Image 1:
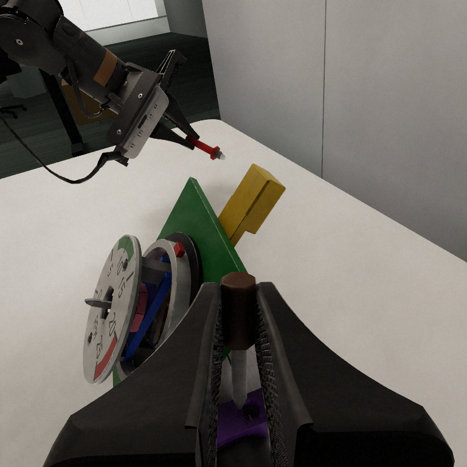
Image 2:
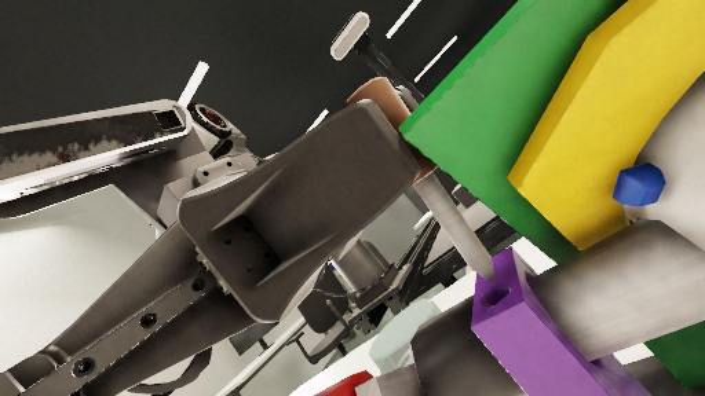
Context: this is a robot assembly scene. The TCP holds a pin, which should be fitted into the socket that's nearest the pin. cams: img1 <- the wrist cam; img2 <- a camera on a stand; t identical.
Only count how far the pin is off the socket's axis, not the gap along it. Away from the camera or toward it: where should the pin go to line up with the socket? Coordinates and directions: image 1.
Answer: Toward it
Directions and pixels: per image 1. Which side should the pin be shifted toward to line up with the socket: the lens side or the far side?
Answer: the lens side
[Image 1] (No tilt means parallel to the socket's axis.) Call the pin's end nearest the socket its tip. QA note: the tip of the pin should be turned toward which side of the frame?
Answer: Right
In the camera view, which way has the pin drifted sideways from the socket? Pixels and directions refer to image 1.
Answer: To the left
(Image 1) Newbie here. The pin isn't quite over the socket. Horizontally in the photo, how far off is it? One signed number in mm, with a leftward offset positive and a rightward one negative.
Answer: +3.2 mm
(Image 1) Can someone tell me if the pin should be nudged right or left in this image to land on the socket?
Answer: It should be nudged right.
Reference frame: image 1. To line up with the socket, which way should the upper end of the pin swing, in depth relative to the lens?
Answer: Toward the lens
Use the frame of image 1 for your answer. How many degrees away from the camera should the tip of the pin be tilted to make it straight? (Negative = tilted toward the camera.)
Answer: 11°
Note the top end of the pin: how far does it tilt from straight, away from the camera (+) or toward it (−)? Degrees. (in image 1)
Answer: 11°
